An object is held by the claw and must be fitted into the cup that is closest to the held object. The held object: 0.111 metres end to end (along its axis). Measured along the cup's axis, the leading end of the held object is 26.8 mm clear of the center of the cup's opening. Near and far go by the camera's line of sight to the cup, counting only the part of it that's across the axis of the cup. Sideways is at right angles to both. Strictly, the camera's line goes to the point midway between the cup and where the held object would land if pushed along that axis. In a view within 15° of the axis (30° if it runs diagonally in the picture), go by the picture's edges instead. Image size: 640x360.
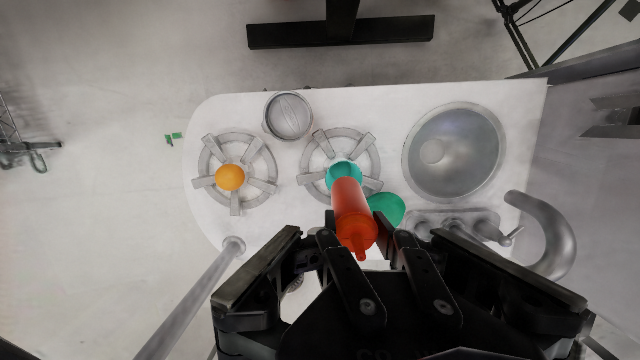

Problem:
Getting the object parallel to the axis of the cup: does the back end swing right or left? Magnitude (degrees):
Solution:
Right, 2°
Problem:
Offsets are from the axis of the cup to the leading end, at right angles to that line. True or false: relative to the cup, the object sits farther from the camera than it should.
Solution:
True
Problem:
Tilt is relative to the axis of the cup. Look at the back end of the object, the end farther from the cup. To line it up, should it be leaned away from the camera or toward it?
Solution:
Toward it
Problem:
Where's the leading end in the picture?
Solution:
(345, 189)
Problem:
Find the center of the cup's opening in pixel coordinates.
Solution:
(343, 179)
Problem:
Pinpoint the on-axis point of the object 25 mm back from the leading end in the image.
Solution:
(347, 199)
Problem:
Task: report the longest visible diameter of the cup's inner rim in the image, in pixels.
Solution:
36 px
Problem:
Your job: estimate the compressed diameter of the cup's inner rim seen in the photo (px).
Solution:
34 px
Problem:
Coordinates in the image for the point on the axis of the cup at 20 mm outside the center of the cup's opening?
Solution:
(345, 183)
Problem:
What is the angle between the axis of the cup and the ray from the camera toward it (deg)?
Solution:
15°
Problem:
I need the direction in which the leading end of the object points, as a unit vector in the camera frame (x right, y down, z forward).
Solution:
[0.03, -0.34, 0.94]
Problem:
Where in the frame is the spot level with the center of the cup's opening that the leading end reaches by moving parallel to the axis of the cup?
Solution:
(343, 183)
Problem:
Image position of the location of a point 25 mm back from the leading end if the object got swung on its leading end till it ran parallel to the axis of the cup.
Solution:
(347, 196)
